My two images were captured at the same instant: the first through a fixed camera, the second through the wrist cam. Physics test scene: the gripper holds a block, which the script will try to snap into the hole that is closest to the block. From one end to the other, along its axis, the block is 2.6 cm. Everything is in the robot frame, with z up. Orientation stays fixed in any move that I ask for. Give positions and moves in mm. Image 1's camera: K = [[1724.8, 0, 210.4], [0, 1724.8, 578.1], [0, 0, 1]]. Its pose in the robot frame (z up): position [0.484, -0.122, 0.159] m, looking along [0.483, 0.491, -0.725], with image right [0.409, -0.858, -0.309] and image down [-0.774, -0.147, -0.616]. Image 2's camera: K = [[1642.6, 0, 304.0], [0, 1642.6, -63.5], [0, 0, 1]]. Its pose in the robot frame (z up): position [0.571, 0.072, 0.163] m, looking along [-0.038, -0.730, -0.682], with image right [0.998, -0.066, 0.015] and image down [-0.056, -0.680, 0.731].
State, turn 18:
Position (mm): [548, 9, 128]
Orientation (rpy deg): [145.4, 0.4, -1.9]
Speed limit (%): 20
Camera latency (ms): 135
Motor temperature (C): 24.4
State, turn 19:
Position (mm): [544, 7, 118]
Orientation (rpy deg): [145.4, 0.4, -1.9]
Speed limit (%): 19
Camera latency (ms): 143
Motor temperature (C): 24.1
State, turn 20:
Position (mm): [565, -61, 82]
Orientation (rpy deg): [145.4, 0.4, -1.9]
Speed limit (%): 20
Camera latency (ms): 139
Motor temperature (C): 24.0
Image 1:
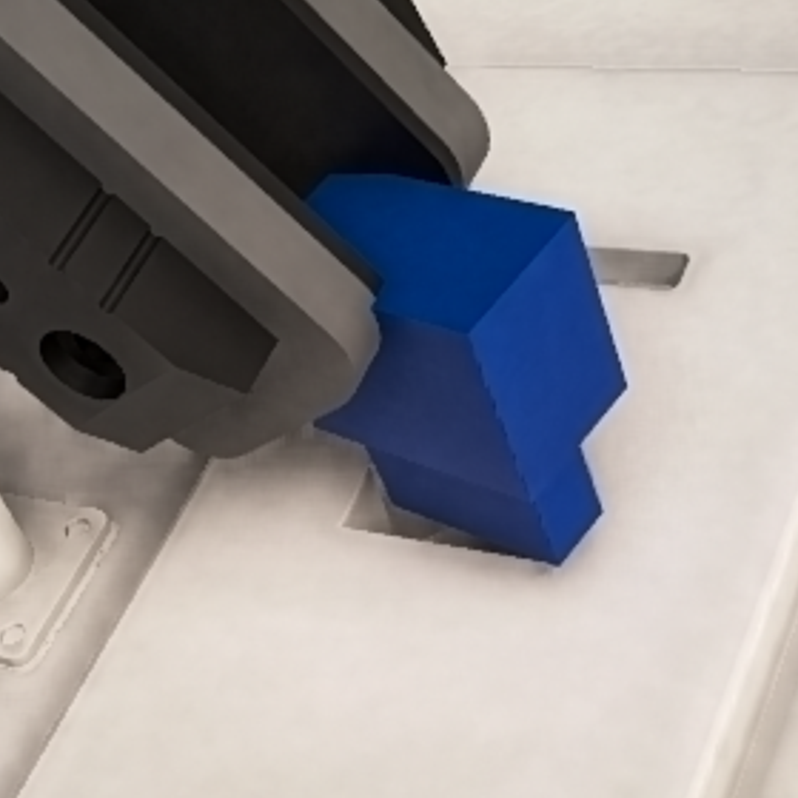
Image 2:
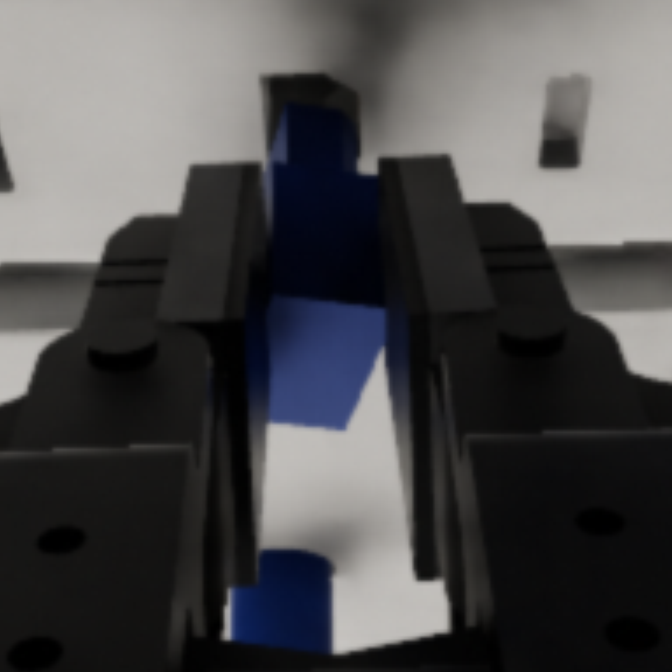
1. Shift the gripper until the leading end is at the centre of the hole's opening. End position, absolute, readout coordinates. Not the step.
[566, -57, 81]
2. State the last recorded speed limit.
20%
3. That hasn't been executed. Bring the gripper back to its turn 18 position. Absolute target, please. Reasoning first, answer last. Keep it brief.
Now at [565, -61, 82]
Move by [-17, 70, 46]
x: 565 - 17 = 548
y: -61 + 70 = 9
z: 82 + 46 = 128
Final answer: [548, 9, 128]
